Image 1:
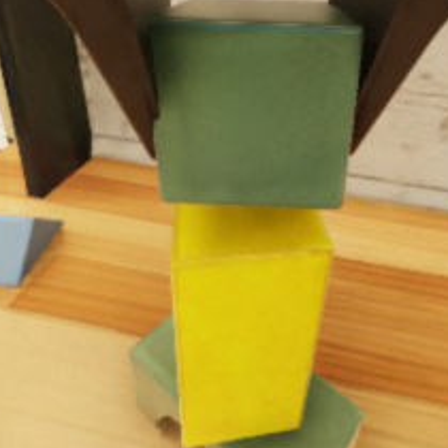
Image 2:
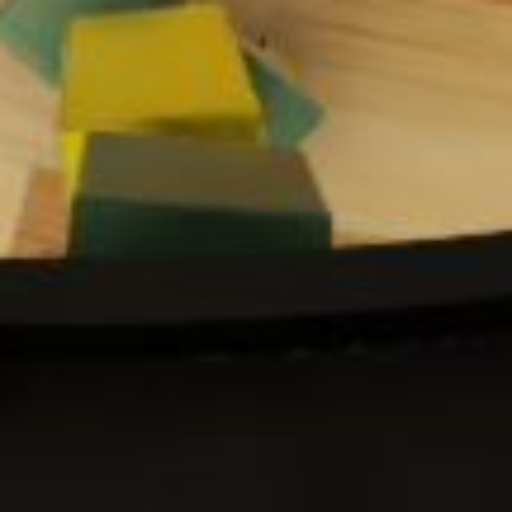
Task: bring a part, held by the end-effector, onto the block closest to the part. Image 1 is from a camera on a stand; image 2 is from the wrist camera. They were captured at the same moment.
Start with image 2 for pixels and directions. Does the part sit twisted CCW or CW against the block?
It sits twisted 12° CW.
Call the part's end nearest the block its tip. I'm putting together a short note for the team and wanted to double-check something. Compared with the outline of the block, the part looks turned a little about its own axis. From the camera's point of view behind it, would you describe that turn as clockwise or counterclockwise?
Clockwise
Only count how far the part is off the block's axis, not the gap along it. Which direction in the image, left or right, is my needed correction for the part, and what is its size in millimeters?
Left, 2 mm
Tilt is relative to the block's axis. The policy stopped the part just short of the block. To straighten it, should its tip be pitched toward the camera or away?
Its tip should be pitched toward the camera.
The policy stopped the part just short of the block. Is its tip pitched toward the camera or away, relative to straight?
Its tip is pitched away from the camera.
